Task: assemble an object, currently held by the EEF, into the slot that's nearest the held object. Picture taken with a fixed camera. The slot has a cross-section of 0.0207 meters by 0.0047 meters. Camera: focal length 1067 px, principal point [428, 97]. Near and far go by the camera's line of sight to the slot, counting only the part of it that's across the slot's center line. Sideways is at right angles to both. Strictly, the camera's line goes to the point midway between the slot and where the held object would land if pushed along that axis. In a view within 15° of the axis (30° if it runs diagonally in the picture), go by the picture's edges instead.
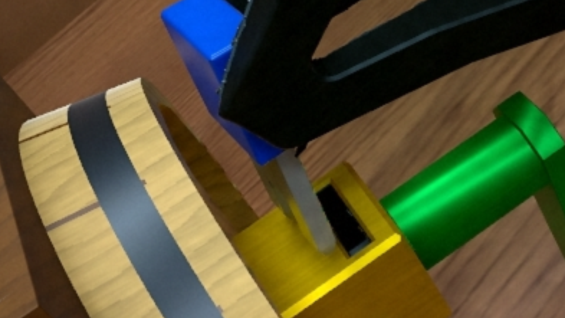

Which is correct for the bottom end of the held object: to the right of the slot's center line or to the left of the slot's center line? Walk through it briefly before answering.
Bottom at [308, 230], slot at [338, 216]
Gap along the axis ≈ 1.5 mm
Pushed straight in, it lands at [311, 234]
Its miss has a component of 32.5 px to the left
Scale that way ≈ 5.22 px/mm
Offset = 32.5 / 5.22 = 6.2 mm
Final answer: Left
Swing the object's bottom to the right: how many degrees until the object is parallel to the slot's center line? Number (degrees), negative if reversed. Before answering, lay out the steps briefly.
Bottom at [308, 230]
50 mm back along its center line: [209, 23]
If it were straight, that would be at [174, 43]
The difference has a component of 40.6 px to the right
At about 6.2 px/mm, that's 40.6 / 6.2 = 6.5 mm
Its rear end leans asin(6.5 / 50) = 7° that way, so its bottom points to the left
Final answer: +7
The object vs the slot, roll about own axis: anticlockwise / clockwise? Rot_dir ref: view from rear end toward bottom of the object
Anticlockwise
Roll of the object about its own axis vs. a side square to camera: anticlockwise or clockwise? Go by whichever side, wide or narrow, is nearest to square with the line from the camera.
Anticlockwise
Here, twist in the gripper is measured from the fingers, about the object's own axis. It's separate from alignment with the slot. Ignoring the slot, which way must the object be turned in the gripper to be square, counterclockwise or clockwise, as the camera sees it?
It must be turned clockwise in the gripper.
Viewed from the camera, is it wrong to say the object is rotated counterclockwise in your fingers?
No
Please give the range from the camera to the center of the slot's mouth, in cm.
20.9 cm
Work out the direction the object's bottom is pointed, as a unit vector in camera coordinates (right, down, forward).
[0.25, 0.75, 0.61]
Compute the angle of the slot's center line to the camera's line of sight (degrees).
48
